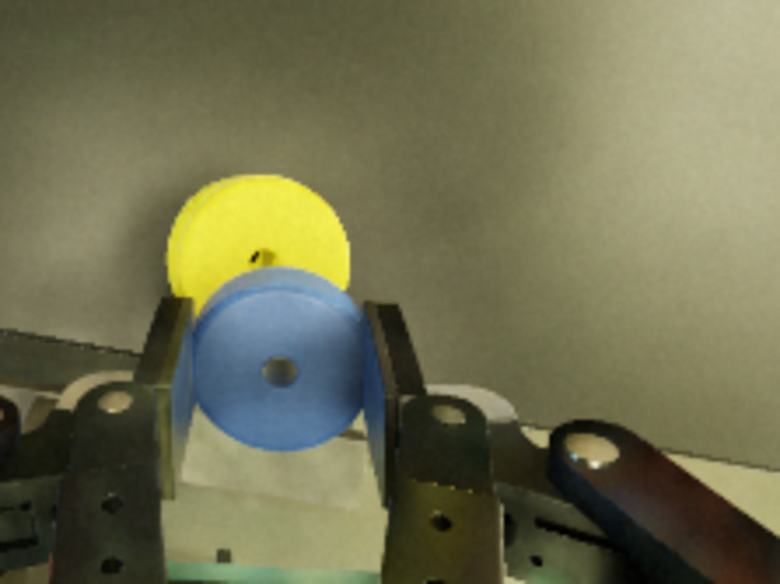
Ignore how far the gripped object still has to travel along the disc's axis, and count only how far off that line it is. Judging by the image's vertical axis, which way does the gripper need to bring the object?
Up
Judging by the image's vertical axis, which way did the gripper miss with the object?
Down
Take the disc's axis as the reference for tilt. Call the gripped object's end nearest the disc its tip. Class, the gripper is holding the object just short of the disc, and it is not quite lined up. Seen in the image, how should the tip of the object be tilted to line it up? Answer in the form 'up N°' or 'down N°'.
down 12°
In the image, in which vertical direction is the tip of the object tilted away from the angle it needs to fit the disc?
Up
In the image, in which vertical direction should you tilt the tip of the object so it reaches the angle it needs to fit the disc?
Down
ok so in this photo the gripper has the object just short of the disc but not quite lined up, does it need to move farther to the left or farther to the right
farther to the left
